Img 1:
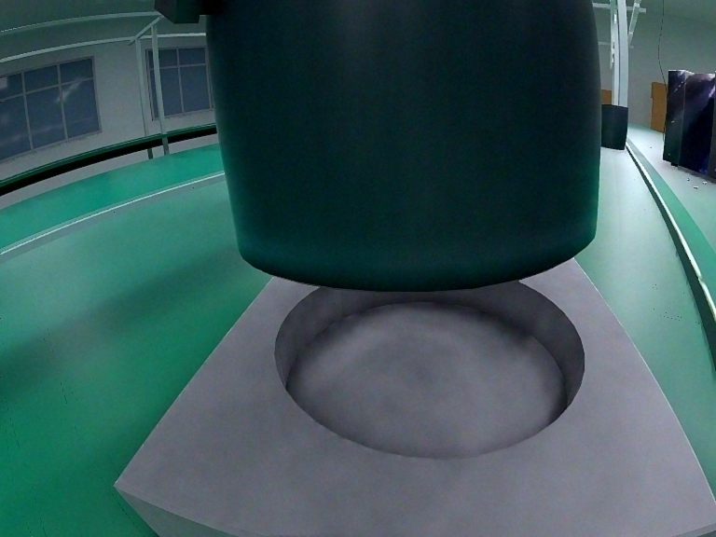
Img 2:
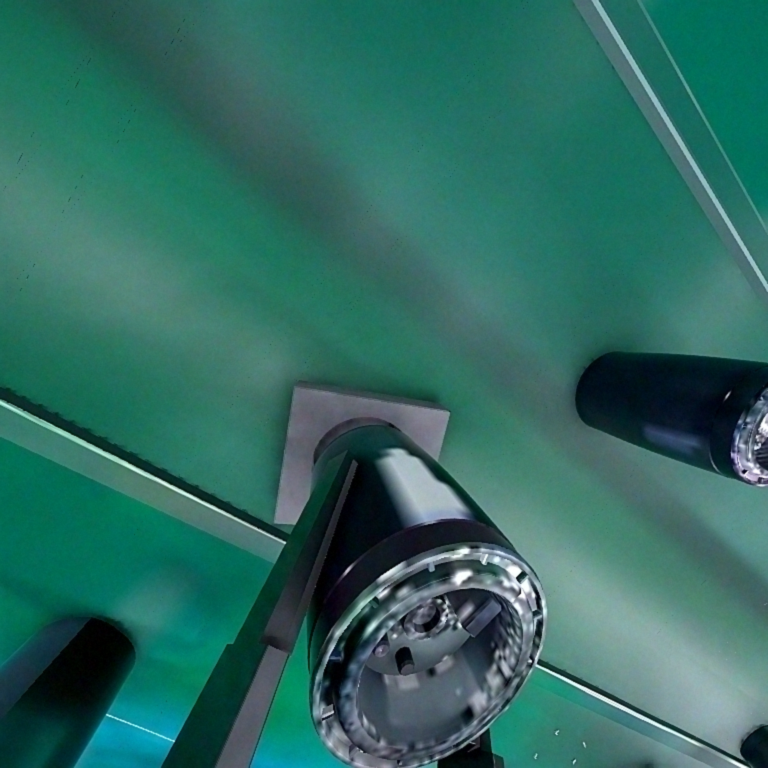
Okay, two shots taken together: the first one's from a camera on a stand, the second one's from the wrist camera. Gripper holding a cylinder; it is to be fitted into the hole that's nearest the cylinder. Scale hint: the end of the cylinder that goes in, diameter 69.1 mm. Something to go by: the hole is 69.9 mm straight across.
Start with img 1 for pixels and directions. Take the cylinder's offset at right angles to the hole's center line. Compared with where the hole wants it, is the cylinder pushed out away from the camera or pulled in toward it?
Pushed out
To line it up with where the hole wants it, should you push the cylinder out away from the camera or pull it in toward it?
Pull in
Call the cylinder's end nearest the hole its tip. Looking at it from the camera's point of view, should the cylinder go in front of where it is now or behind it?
front
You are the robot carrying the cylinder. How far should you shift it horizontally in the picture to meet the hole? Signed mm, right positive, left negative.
+4.0 mm
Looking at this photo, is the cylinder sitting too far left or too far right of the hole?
It's sitting too far left.
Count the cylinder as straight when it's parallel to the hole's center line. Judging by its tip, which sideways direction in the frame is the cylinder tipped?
Right
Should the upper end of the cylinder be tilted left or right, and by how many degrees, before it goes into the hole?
Right, 3.4 degrees
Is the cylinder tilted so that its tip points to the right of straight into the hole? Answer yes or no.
yes
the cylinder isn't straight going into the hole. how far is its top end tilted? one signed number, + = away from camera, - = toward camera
+5.0°
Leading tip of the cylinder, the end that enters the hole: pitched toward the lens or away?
Toward the lens
